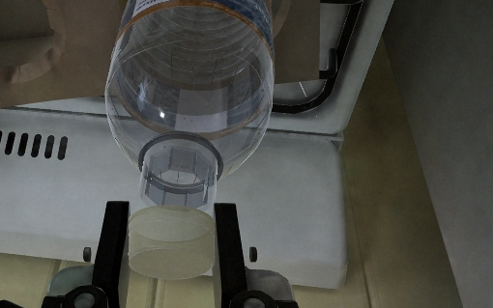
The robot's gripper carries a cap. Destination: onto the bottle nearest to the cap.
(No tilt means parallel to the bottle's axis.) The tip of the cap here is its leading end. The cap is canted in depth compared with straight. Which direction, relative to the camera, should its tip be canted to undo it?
Away from the camera
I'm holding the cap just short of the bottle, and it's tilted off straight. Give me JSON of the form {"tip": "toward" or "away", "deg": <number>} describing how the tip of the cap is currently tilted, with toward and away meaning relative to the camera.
{"tip": "toward", "deg": 12}
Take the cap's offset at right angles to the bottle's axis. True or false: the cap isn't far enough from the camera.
False
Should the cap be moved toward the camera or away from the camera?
toward the camera
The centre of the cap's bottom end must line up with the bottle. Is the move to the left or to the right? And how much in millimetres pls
Right, 0.6 mm
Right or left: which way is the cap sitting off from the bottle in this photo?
left
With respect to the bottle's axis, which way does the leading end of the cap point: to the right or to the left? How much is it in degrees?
Left, 5°
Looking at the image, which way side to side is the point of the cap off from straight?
Left
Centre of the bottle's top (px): [177, 190]
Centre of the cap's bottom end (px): [171, 225]
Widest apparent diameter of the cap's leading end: 88 px
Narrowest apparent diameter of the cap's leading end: 38 px
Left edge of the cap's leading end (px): [126, 223]
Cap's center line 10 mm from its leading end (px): [170, 255]
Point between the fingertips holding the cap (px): [171, 223]
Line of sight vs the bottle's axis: 49°
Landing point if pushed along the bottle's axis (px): [174, 199]
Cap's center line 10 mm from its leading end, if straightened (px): [168, 251]
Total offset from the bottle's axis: 4.4 mm
